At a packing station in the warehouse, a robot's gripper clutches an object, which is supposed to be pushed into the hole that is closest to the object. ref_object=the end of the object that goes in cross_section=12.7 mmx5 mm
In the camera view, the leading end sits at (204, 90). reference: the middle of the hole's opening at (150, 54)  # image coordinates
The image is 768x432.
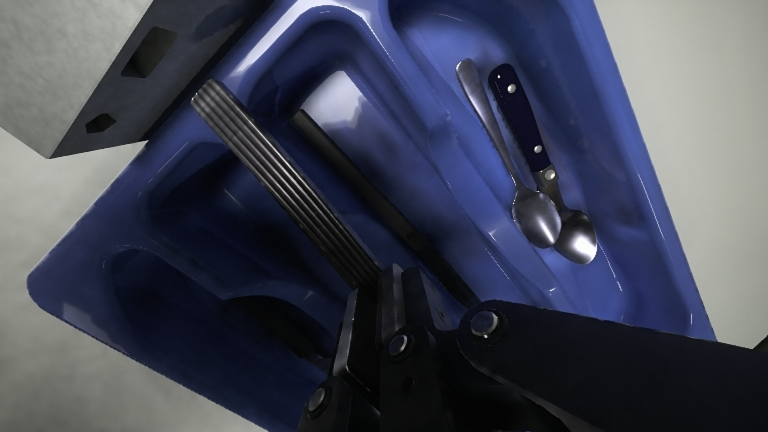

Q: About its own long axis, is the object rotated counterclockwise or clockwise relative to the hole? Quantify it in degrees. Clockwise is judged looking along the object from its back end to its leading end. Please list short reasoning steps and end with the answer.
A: Across its leading end, its midline runs from (192, 103) to (216, 77)
Matched to the hole, that would run from (193, 103) to (215, 77)
So it's rolled about 1° clockwise
=> 1° clockwise

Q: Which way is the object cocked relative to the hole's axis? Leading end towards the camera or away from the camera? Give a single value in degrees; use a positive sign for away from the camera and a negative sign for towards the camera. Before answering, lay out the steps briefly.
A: If it were straight, the object would be seen about 70° from end-on
It's seen about 63° from end-on
Its back end leans 70 - 63 = 7° towards the camera, so its leading end points away from the camera
=> 7

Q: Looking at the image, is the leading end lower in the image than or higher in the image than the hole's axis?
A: Higher
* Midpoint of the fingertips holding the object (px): (389, 295)
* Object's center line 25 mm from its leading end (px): (262, 155)
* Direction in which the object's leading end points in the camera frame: [-0.62, -0.76, -0.20]

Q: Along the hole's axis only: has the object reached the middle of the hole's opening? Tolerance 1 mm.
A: No
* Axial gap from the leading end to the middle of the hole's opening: 15.0 mm
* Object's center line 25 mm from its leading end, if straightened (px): (268, 152)
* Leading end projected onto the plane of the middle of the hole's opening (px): (158, 47)
